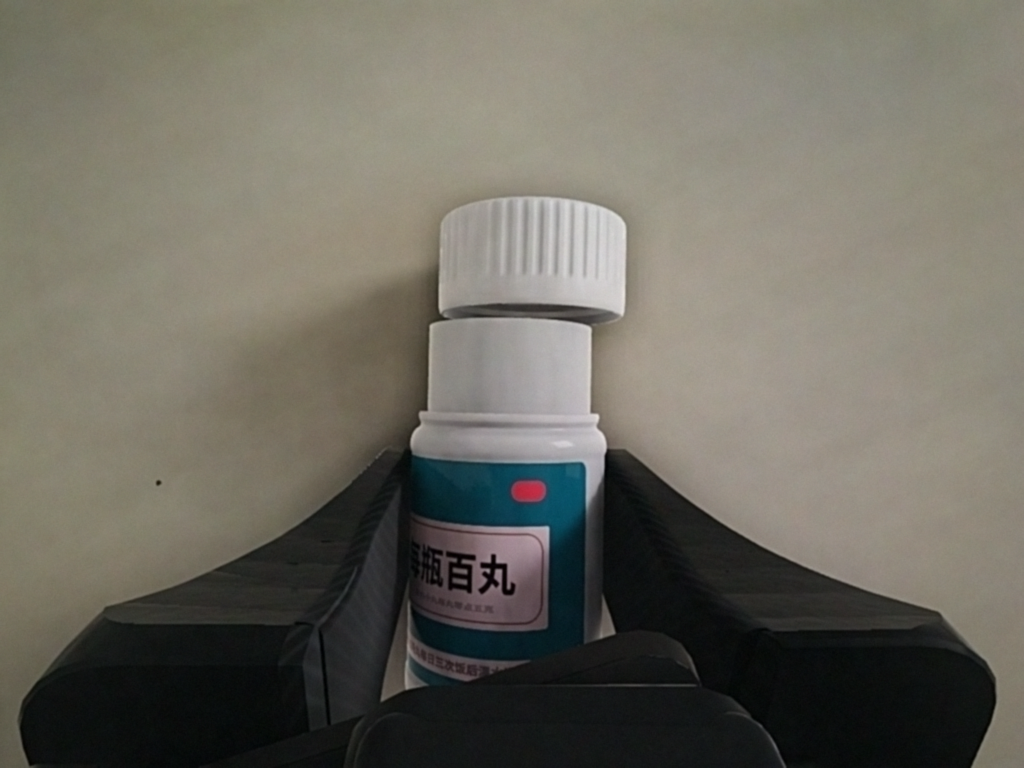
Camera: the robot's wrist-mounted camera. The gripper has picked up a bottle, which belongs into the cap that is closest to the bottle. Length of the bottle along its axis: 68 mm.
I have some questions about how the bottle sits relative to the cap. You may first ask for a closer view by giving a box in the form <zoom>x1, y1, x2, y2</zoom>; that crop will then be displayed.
<zoom>280, 150, 830, 700</zoom>
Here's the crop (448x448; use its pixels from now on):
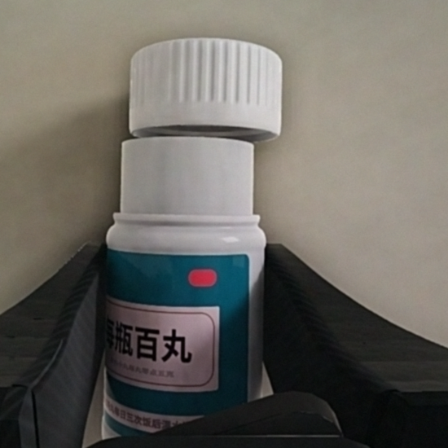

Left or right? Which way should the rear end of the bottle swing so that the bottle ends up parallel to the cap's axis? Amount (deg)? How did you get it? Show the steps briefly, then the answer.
Leading end at (187, 145)
50 mm back along its center line: (183, 362)
If it were straight, that would be at (182, 361)
The difference has a component of 1.0 px right
At about 4.33 px/mm, that's 1.0 / 4.33 = 0.2 mm
Its rear end leans asin(0.2 / 50) = 0° that way
So: 0 deg

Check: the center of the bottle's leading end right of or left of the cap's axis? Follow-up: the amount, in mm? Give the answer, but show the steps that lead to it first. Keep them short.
Leading end at (187, 145), cap at (204, 135)
Gap along the axis ≈ 2.7 mm
Pushed straight in, it lands at (188, 134)
Its miss has a component of 16.5 px left
Scale that way ≈ 4.25 px/mm
Offset = 16.5 / 4.25 = 3.9 mm
So: left, 3.9 mm

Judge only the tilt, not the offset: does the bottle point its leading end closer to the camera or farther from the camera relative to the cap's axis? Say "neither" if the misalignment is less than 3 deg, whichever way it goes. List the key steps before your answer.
Leading end at (187, 145)
50 mm back along its center line: (183, 362)
If it were straight, that would be at (182, 361)
The difference has a component of 0.6 px closer to the camera
At about 1.39 px/mm, that's 0.6 / 1.39 = 0.4 mm
Its rear end leans asin(0.4 / 50) = 0° that way
So: neither

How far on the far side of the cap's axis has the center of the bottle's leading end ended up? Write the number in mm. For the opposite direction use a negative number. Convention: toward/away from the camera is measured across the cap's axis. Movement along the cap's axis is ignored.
-1.9

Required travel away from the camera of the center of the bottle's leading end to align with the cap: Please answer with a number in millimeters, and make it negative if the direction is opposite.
1.9
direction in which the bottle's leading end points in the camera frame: [0.02, -1.00, 0.03]
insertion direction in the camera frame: [0.02, -1.00, 0.02]
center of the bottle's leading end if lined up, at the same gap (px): (204, 146)
